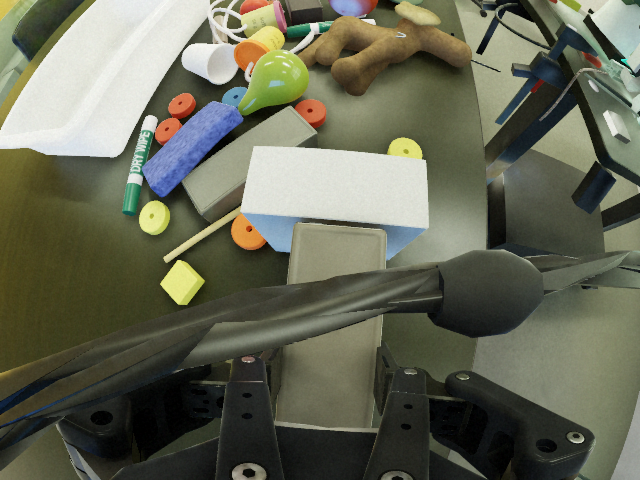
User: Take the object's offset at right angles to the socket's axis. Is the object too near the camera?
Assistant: Yes
